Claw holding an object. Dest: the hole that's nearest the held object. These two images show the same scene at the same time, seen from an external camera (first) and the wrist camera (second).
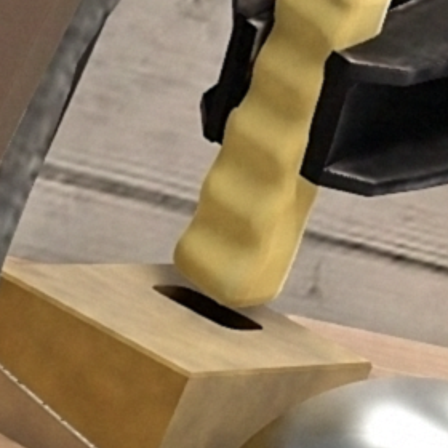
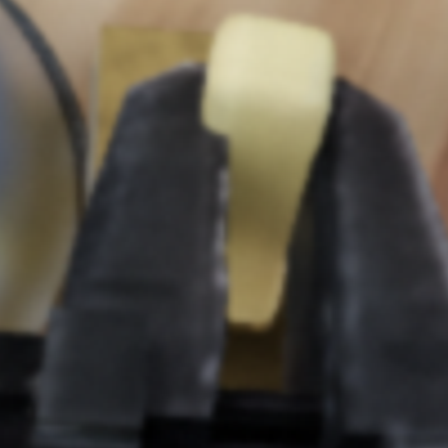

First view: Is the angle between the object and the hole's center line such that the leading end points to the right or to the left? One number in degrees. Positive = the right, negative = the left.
2
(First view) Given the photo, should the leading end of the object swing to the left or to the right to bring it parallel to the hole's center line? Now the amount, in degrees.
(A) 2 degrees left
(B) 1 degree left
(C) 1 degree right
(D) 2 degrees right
A
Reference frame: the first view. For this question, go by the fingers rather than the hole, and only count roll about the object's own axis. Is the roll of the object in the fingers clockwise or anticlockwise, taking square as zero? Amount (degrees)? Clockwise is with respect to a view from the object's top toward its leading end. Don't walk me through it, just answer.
clockwise, 6 degrees
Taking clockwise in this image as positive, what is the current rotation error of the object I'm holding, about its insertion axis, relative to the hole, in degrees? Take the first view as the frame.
+10°
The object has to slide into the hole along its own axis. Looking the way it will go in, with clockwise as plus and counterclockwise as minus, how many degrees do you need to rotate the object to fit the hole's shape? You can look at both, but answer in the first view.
-10°
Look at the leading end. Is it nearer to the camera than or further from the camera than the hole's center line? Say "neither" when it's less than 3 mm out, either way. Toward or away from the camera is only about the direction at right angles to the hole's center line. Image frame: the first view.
neither
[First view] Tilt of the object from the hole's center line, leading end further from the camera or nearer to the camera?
further
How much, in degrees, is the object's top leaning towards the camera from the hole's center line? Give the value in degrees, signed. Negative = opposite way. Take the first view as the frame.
16
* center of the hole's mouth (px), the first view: (207, 307)
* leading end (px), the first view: (221, 286)
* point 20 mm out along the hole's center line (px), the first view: (261, 180)
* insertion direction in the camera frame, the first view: [-0.39, 0.91, 0.13]
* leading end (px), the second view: (228, 288)
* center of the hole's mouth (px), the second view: (226, 288)
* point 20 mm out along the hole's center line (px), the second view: (254, 256)
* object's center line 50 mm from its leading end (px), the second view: (271, 76)
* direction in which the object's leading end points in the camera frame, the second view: [-0.16, 0.64, 0.75]
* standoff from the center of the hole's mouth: 3.5 mm
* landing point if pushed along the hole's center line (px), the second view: (224, 293)
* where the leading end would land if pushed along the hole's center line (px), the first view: (212, 308)
